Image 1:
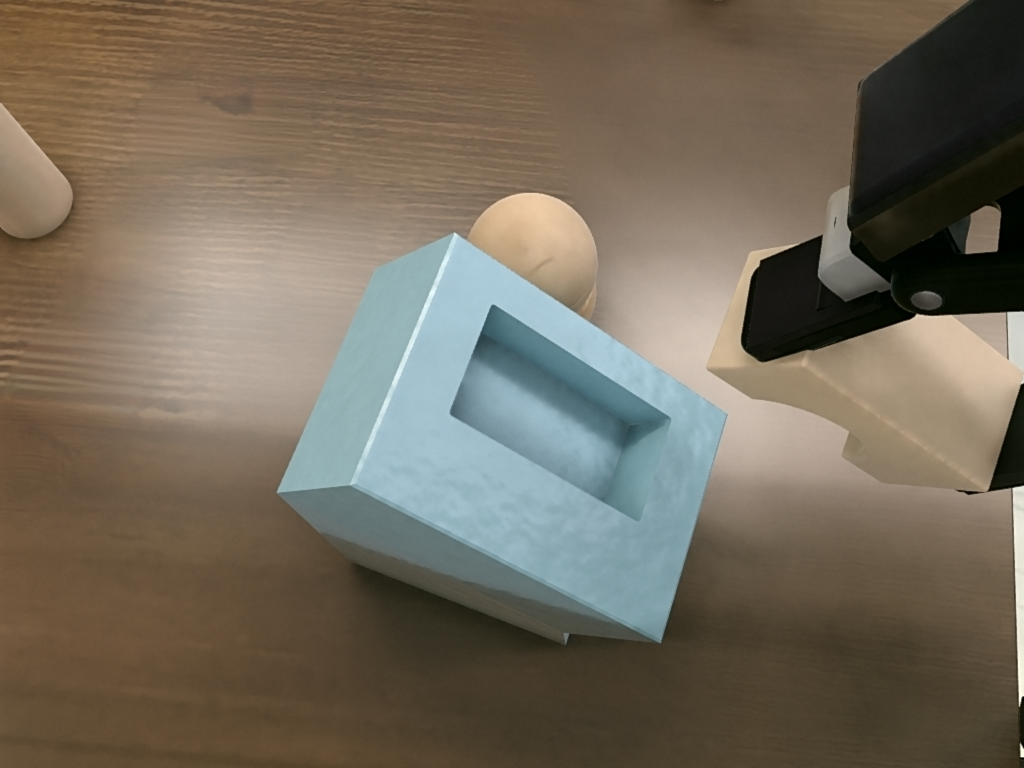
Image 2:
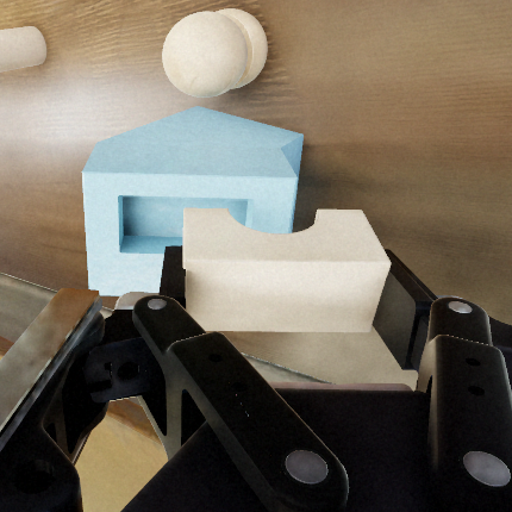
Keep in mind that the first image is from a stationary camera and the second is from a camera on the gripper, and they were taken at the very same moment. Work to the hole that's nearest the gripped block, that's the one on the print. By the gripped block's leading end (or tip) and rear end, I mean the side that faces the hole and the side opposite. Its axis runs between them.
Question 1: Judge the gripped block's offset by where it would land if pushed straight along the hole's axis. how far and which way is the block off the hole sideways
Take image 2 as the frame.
32.1 mm right
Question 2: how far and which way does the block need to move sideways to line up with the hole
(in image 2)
32.1 mm left
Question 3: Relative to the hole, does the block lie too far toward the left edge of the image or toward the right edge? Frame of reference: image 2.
It lies too far toward the right edge.
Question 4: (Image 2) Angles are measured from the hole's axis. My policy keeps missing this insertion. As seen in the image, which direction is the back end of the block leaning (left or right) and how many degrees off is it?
Left, 2 degrees
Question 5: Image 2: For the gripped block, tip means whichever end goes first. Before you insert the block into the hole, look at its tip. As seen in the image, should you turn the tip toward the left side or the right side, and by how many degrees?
The left side, 2 degrees
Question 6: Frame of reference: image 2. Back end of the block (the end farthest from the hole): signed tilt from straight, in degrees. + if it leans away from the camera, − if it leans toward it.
7°
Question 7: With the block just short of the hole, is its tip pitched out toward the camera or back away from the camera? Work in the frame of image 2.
Out toward the camera
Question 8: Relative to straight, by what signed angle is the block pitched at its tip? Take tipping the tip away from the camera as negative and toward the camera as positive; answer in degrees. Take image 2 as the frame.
+7°
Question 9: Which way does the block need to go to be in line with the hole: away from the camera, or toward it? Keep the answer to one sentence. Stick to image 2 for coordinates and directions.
It needs to go away from the camera.
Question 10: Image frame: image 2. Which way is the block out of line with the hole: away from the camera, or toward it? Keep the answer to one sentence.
It is out of line toward the camera.
